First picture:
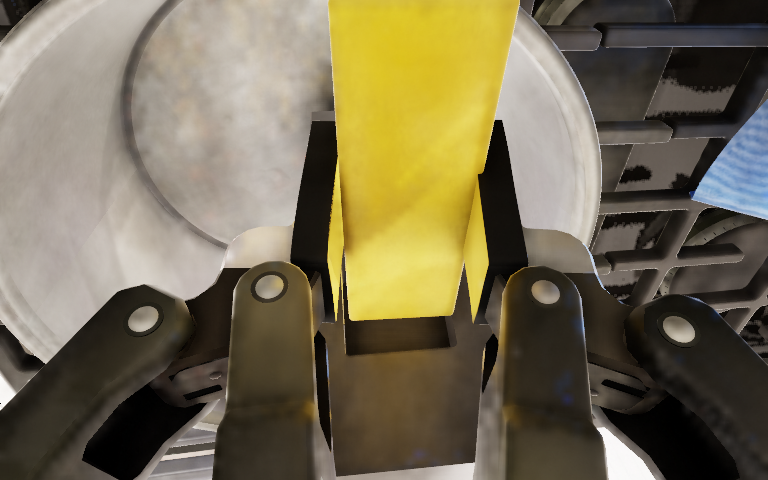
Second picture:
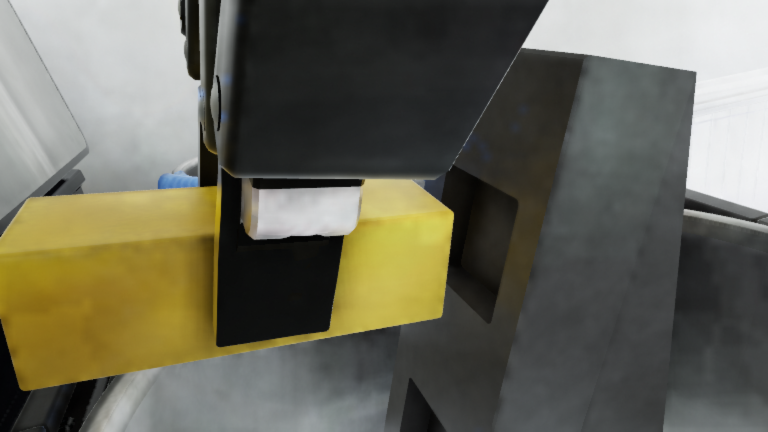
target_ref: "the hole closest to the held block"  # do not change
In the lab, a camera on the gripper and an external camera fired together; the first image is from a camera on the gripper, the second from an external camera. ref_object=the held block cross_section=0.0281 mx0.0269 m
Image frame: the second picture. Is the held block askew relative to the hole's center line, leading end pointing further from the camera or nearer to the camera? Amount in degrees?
nearer, 3°

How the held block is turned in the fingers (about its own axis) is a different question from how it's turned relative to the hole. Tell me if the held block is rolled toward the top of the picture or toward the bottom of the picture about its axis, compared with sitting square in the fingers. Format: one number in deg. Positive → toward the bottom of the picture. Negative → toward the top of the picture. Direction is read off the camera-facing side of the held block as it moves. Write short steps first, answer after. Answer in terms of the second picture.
Across its leading end, its midline runs from x=418, y=289 to x=427, y=189
Square in the fingers, that would run from x=416, y=286 to x=430, y=191
So it's rolled about 6° toward the top of the picture
Answer: -6

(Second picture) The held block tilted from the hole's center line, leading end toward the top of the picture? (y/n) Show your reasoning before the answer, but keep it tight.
Leading end at x=423, y=241
50 mm back along its center line: x=206, y=266
If it were straight, that would be at x=206, y=247
The difference has a component of 20.0 px toward the bottom of the picture
At about 4.83 px/mm, that's 20.0 / 4.83 = 4.1 mm
Its rear end leans asin(4.1 / 50) = 5° that way, so its leading end points toward the top of the picture
Answer: yes

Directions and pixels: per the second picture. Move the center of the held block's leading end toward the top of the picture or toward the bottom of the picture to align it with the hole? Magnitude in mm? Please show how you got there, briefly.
Leading end at x=423, y=241, hole at x=467, y=238
Gap along the axis ≈ 12.6 mm
Pushed straight in, it lands at x=467, y=240
Its miss has a component of 1.9 px toward the bottom of the picture
Scale that way ≈ 3.95 px/mm
Offset = 1.9 / 3.95 = 0.5 mm
Answer: up, 0.5 mm

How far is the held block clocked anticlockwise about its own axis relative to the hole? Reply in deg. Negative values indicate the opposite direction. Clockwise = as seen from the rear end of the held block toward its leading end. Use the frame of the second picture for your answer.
-2

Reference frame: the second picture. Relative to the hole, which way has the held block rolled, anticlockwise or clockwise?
clockwise
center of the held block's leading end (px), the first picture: x=397, y=279
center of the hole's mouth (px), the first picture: x=396, y=303
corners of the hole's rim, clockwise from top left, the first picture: x=340, y=264, x=440, y=257, x=458, y=346, x=345, y=356
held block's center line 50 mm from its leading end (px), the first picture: x=406, y=133
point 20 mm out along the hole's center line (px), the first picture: x=398, y=266
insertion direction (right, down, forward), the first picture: [-0.02, 0.60, 0.80]
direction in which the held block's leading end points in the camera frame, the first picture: [-0.02, 0.67, 0.74]
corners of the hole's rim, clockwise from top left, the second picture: x=447, y=161, x=519, y=200, x=490, y=326, x=429, y=266
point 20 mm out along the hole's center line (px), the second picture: x=395, y=240
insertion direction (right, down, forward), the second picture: [0.92, 0.00, 0.39]
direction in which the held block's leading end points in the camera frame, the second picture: [0.93, -0.09, 0.35]
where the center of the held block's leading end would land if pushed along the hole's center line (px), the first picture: x=395, y=301
